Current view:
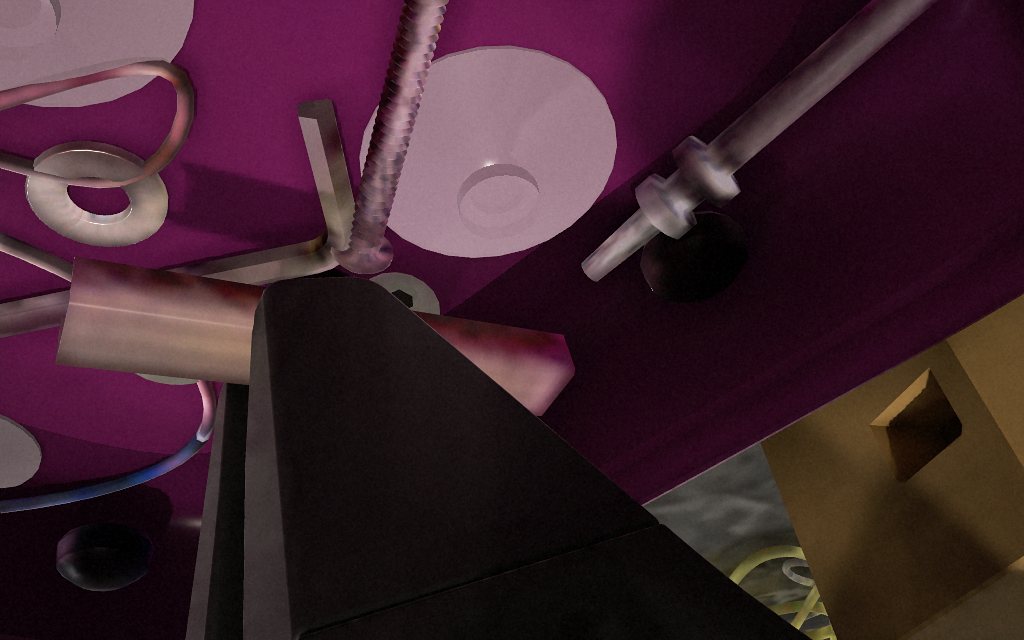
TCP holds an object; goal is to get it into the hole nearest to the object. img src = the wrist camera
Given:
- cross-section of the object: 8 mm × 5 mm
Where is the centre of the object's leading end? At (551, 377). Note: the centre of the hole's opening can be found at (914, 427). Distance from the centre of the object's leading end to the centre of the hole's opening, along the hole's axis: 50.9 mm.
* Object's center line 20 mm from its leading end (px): (371, 353)
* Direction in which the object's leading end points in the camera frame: [0.86, 0.14, 0.49]
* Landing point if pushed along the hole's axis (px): (929, 410)

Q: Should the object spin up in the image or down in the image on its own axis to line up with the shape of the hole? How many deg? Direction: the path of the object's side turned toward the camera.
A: 1.4° down

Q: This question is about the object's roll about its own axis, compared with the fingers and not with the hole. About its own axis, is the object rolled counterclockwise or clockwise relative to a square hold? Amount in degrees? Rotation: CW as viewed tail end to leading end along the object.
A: 1.1° counterclockwise

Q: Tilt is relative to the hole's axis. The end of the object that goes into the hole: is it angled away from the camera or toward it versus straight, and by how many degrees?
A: Away from the camera, 9.8°

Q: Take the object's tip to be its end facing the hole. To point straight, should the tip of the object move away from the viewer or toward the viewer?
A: toward

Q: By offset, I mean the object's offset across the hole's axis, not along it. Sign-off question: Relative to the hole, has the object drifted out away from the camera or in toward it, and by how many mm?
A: In toward the camera, 2.4 mm

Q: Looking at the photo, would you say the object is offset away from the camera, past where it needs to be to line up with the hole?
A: No
